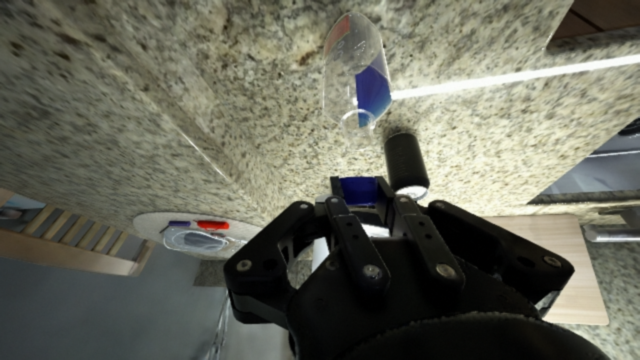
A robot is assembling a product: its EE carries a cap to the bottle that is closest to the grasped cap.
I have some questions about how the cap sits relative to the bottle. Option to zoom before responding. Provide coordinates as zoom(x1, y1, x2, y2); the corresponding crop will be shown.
zoom(270, 90, 410, 230)
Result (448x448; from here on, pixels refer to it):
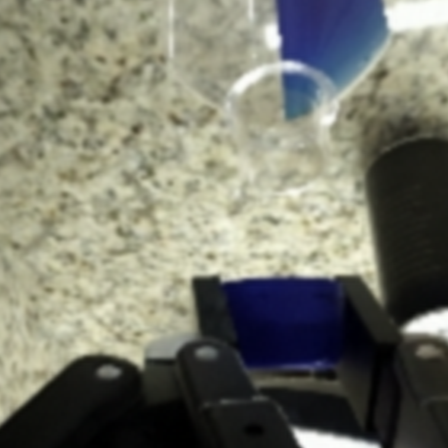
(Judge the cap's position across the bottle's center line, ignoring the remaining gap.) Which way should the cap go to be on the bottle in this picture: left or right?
right
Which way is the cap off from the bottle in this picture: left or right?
left
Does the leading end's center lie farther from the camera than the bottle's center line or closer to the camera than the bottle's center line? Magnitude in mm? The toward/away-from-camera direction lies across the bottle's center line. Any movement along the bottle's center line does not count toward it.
Farther, 1.6 mm
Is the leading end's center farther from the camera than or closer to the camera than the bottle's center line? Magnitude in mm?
Farther, 1.6 mm
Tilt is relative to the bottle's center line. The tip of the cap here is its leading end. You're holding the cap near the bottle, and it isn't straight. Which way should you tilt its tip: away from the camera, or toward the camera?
away
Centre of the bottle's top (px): (284, 164)
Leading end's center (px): (278, 285)
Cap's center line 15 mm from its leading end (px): (279, 347)
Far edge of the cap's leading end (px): (280, 292)
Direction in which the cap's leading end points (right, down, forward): [0.00, -0.99, 0.12]
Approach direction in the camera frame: [0.05, -0.84, 0.55]
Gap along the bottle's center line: 37.6 mm
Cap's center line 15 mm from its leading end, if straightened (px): (281, 339)
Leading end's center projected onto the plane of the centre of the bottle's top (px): (271, 169)
